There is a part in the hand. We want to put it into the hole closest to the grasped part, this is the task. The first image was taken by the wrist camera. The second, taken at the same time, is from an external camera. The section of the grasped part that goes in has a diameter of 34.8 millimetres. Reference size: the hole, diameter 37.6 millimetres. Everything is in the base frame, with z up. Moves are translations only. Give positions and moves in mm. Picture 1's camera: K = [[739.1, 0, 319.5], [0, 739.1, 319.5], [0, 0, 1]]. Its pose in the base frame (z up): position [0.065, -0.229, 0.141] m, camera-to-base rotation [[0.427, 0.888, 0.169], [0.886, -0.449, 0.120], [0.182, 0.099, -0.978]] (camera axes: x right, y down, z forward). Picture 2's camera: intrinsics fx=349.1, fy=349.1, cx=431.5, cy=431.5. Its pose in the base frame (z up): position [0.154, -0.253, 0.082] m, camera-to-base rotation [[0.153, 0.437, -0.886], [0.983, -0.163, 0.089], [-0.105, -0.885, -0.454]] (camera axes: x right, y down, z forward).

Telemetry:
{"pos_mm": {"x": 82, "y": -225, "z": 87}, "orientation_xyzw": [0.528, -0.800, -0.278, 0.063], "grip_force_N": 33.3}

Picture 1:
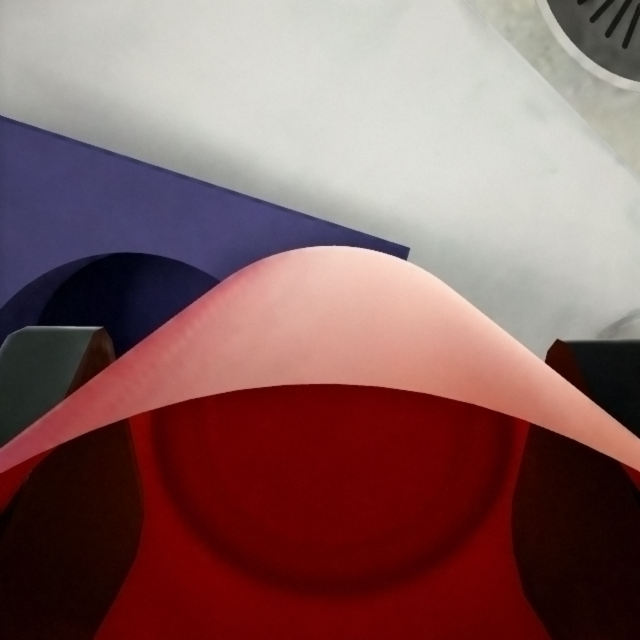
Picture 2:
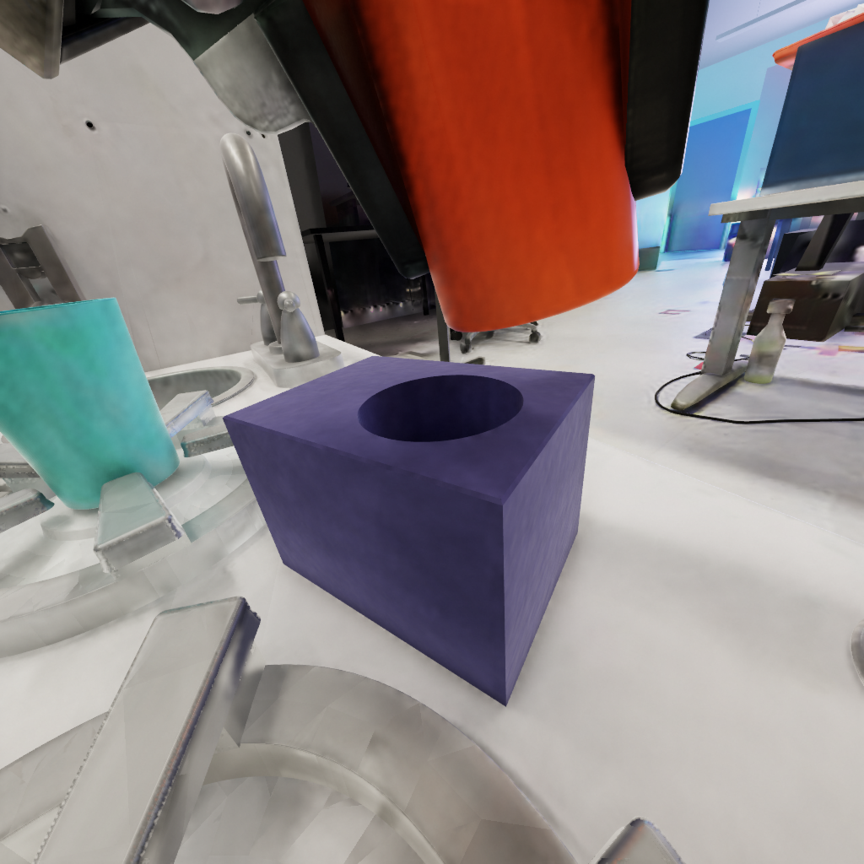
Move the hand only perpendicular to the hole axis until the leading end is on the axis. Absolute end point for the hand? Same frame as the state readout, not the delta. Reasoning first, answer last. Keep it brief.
Now at {"x": 82, "y": -225, "z": 87}
Move by {"x": -7, "y": -19, "z": 0}
x: 82 - 7 = 75
y: -225 - 19 = -244
z: 87 + 0 = 87
Answer: {"x": 75, "y": -244, "z": 87}

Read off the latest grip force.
33.3 N
